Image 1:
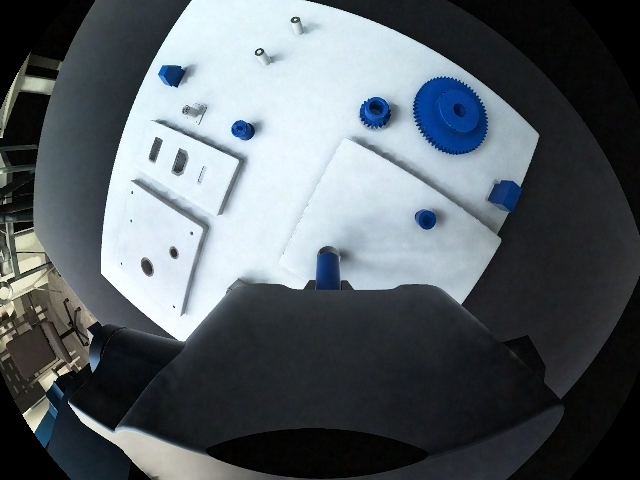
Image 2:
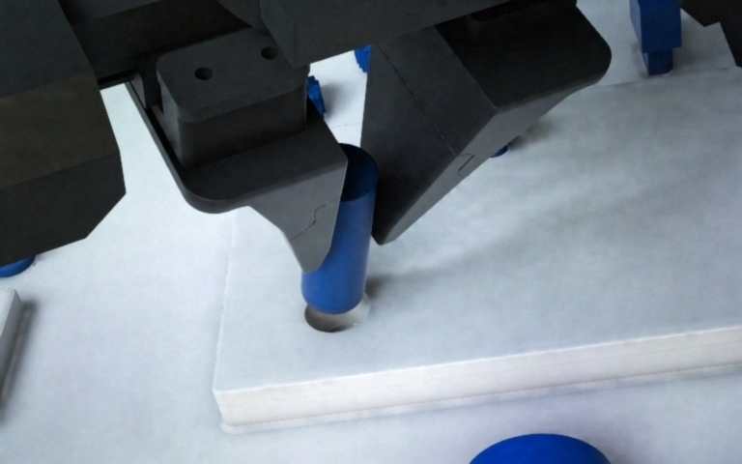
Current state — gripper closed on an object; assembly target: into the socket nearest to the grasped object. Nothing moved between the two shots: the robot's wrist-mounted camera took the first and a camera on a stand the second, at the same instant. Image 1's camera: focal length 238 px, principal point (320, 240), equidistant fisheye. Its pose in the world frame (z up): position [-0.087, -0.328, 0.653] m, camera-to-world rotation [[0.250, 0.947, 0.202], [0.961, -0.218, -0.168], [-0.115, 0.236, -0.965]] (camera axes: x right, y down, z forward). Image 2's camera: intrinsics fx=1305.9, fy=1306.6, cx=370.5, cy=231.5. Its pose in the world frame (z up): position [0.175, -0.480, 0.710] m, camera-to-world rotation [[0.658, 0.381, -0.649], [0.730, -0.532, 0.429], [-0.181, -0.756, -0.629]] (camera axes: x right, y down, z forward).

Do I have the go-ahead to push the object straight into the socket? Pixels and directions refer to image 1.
Not yet. Tilt the object's rear end 9.2° left and 19.6° to the near side, pivoting on its leading end. Then guide it straight in.
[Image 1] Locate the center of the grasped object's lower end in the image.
(327, 260)
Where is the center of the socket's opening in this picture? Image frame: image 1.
(328, 257)
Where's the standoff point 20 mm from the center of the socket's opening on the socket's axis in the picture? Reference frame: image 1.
(326, 266)
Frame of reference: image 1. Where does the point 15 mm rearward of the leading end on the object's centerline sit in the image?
(327, 275)
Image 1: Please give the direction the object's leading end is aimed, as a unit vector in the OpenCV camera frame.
[0.03, -0.57, 0.82]
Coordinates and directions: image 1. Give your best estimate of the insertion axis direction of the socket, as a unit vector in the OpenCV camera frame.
[0.11, -0.24, 0.97]
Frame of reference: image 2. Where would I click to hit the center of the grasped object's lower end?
(332, 287)
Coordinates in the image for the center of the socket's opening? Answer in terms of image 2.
(337, 308)
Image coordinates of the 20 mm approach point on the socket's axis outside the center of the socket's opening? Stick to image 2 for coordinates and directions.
(321, 249)
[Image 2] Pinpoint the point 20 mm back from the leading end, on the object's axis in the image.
(335, 244)
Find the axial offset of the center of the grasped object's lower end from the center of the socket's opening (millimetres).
7.2
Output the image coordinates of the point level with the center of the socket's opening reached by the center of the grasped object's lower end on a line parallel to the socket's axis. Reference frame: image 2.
(338, 308)
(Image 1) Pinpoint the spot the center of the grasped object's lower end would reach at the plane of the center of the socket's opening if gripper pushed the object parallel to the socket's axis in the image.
(328, 257)
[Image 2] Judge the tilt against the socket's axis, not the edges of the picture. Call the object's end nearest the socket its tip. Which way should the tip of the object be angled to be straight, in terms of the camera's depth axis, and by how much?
Toward the camera, 19.1°
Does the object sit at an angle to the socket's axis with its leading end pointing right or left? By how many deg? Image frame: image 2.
10.0° left
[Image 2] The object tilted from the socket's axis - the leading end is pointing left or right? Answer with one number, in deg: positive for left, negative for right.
10.0
